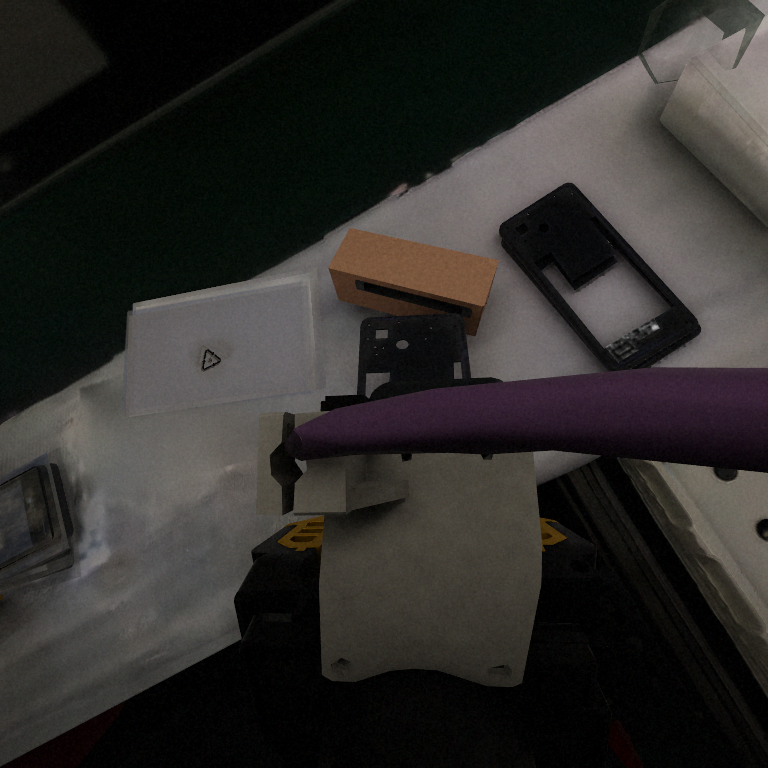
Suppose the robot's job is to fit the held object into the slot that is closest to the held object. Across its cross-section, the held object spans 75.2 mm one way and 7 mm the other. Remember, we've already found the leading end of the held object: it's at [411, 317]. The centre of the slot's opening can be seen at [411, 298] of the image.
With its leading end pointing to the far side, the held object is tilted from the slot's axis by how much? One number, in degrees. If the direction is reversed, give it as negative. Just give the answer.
9

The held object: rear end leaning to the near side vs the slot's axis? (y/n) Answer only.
yes

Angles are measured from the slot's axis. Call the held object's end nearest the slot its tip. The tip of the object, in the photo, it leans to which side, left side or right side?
left

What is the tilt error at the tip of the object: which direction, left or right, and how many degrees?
Left, 19°
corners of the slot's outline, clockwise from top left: [362, 281], [462, 307], [461, 315], [364, 290]
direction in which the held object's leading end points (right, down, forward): [0.01, -0.89, 0.46]

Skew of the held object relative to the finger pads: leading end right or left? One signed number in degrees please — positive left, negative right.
0
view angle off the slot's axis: 55°
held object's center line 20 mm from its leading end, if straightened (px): [402, 339]
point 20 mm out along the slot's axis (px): [402, 319]
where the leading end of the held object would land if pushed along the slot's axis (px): [418, 300]
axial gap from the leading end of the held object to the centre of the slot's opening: 15.8 mm
